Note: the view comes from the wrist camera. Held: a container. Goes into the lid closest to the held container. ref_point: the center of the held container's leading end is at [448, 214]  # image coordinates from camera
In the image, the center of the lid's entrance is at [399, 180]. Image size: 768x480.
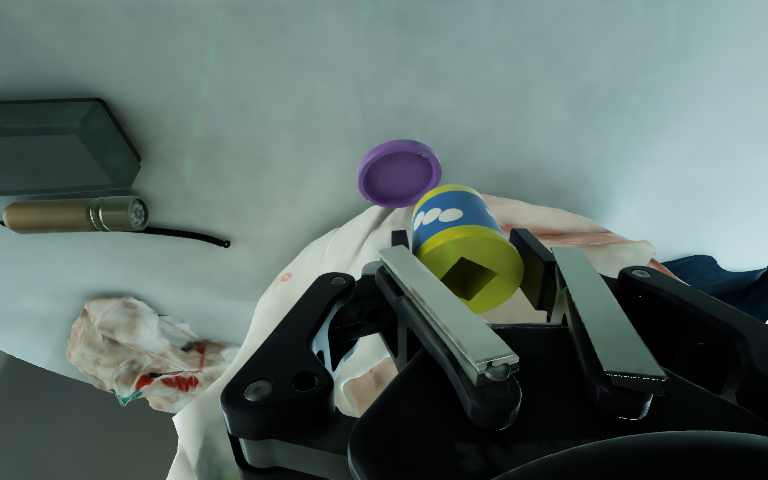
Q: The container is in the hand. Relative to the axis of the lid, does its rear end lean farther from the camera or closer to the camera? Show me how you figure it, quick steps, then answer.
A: If it were straight, the container would be seen about 50° from end-on
It's seen about 36° from end-on
Its rear end leans 50 - 36 = 14° closer to the camera, so its leading end points farther from the camera
So: closer

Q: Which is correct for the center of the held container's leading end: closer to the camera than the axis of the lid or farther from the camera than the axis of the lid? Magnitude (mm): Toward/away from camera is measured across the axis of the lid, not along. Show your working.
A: Leading end at [448, 214], lid at [399, 180]
Gap along the axis ≈ 37.6 mm
Pushed straight in, it lands at [436, 166]
Its miss has a component of 5.0 px closer to the camera
Scale that way ≈ 1.24 px/mm
Offset = 5.0 / 1.24 = 4.0 mm
So: closer, 4.0 mm
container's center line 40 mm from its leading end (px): [462, 266]
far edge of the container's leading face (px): [452, 242]
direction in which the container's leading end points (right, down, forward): [-0.01, -0.62, 0.78]
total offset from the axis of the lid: 23.1 mm
